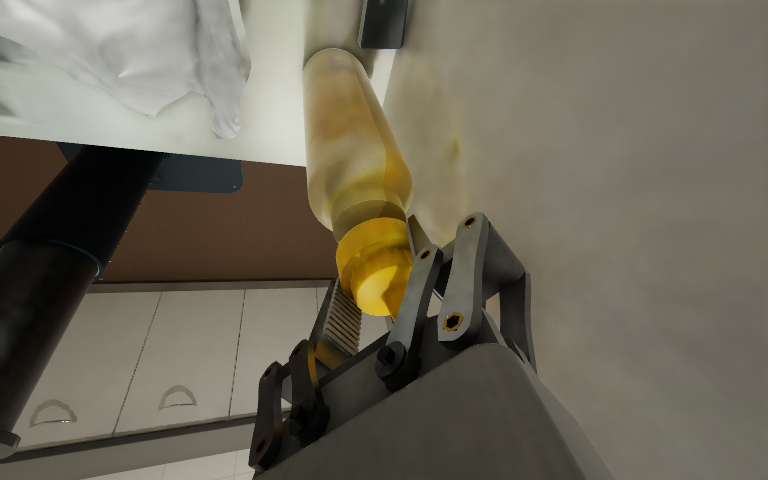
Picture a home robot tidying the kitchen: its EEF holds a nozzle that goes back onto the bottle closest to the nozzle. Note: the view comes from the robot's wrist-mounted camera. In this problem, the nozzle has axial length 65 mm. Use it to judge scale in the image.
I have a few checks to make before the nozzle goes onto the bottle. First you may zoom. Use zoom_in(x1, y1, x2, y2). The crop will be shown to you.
zoom_in(270, 180, 460, 370)
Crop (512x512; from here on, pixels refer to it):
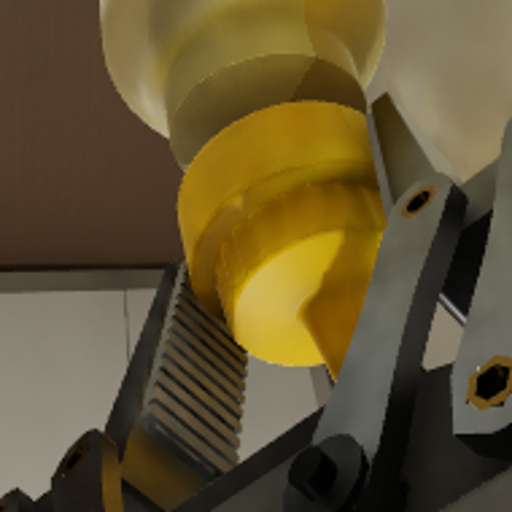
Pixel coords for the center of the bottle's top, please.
(270, 131)
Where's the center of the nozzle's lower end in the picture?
(291, 194)
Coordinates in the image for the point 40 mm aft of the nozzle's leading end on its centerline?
(339, 325)
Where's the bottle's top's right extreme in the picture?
(369, 108)
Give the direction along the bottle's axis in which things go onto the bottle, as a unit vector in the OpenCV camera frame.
[-0.20, -0.73, 0.65]
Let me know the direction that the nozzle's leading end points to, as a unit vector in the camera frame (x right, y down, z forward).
[-0.25, -0.62, 0.74]
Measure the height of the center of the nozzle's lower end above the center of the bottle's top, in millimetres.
17.6 mm
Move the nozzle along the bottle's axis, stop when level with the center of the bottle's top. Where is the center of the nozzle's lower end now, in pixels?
(278, 141)
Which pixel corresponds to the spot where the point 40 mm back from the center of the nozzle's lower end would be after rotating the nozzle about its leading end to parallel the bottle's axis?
(327, 344)
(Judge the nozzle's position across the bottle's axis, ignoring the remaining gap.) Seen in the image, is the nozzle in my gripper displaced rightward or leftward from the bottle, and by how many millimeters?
Rightward, 1.2 mm
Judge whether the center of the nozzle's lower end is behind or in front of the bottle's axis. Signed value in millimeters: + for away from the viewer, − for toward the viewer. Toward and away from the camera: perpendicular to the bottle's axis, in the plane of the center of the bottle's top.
+3.8
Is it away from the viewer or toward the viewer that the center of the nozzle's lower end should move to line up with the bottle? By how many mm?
Toward, 3.8 mm
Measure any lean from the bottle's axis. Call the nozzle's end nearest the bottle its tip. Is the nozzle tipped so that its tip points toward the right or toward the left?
Its tip points toward the left.
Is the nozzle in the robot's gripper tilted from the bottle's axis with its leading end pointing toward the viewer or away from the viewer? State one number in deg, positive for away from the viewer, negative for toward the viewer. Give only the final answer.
+8
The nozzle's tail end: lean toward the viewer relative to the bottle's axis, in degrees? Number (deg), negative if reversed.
+8
